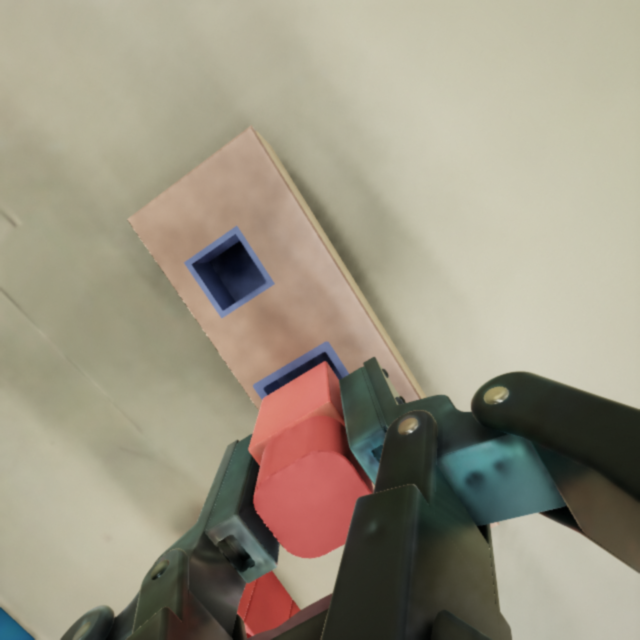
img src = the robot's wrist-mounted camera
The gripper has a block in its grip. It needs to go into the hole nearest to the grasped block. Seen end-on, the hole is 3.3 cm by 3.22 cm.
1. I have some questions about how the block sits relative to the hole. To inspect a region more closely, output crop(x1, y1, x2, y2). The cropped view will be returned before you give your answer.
crop(180, 310, 400, 530)
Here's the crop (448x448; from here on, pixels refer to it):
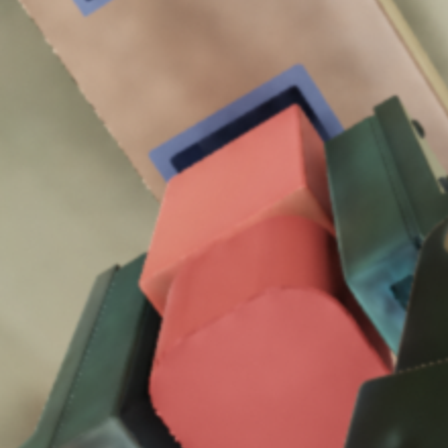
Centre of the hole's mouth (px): [273, 186]
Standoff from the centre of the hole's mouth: 5 mm
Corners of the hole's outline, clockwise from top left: [168, 158], [295, 83], [380, 213], [252, 282]
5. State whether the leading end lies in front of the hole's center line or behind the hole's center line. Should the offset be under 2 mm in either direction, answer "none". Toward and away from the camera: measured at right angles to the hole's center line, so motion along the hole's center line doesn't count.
none
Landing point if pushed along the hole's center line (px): [276, 193]
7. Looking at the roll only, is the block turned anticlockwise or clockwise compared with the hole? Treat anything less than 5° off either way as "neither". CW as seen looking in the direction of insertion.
neither
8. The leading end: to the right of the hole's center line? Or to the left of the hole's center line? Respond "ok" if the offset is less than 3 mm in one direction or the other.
ok
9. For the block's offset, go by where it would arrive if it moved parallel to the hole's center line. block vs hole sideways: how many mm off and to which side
1 mm, right
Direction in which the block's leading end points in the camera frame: [-0.02, -0.22, 0.98]
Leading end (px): [273, 203]
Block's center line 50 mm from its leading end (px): [276, 359]
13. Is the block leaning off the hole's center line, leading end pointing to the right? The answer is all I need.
No
